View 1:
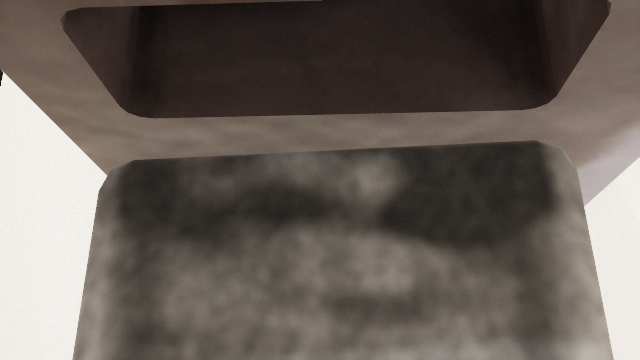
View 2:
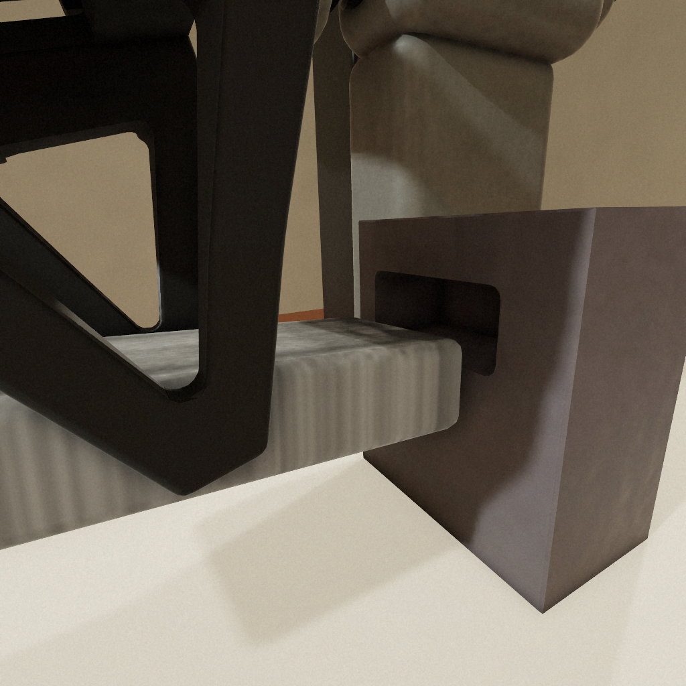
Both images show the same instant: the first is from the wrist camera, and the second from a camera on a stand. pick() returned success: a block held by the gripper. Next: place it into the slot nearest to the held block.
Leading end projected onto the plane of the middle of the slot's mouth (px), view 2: (423, 357)
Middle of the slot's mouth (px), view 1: (333, 66)
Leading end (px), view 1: (335, 181)
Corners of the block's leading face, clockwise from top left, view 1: (103, 152), (568, 129), (526, 205), (165, 220)
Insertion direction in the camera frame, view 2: [0.87, -0.16, 0.46]

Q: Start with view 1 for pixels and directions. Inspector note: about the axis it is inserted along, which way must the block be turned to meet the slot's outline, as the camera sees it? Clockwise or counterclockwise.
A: clockwise
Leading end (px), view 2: (400, 362)

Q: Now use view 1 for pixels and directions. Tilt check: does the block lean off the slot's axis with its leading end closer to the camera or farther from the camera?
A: Farther
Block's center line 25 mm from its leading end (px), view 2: (314, 375)
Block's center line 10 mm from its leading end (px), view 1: (337, 269)
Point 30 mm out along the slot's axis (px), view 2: (323, 332)

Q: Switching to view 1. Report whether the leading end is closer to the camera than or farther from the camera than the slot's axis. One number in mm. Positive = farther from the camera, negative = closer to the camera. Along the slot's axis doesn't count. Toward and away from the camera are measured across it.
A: 11

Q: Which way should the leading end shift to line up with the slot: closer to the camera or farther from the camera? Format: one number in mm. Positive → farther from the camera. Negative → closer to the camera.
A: -11
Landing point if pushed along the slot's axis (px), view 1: (334, 118)

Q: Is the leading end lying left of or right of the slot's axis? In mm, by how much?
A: 0 mm
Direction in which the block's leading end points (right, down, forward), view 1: [0.00, -0.91, 0.41]
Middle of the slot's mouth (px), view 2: (425, 315)
